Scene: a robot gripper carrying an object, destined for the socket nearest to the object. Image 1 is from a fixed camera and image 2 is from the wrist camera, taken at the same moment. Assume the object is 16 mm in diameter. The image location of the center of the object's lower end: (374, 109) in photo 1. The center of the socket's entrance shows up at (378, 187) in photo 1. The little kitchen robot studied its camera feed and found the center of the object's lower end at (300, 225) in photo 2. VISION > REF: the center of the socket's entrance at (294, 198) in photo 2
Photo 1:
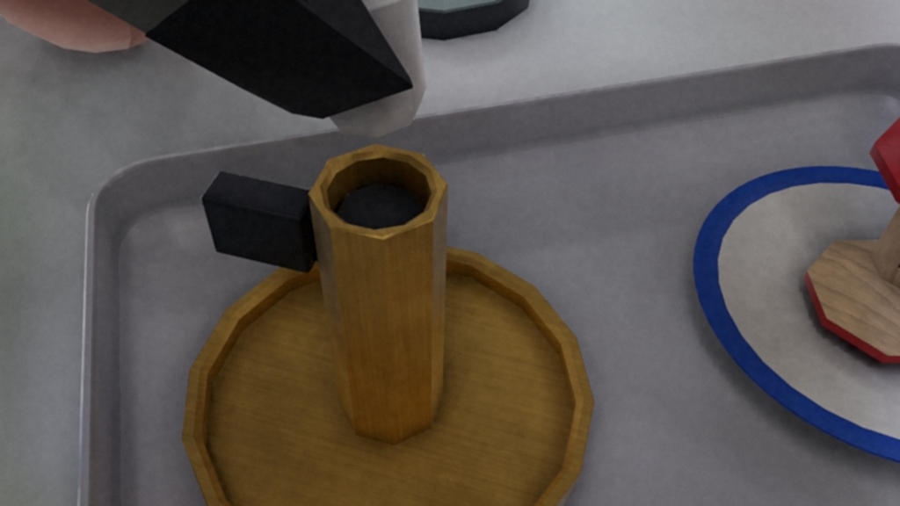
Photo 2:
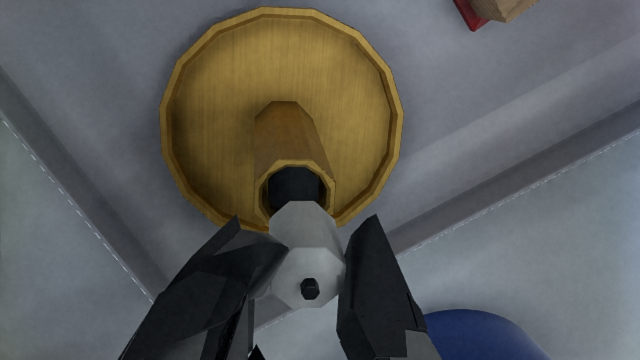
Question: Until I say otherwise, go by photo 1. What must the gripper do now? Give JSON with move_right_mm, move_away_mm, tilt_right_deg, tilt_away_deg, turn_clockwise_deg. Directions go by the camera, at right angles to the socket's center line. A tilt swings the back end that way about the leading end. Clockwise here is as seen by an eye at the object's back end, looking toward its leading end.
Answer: {"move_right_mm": 0.0, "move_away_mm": 0.4, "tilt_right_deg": 5, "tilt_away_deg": -2, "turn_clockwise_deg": 0}
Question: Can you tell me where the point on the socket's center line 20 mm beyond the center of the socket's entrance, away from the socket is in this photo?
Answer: (373, 95)
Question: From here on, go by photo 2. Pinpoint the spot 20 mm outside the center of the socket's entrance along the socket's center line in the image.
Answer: (300, 230)
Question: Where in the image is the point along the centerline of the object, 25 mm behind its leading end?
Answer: (309, 287)
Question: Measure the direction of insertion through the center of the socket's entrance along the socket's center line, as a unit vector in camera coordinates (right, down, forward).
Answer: [-0.11, -0.37, 0.92]
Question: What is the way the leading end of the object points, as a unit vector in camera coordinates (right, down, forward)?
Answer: [-0.11, -0.45, 0.89]
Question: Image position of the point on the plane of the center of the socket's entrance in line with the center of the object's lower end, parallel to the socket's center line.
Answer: (295, 197)
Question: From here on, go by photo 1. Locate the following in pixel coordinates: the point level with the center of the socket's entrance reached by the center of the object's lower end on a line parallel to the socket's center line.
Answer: (379, 189)
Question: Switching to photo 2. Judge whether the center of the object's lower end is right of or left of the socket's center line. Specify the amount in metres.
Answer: right, 0.0004 m
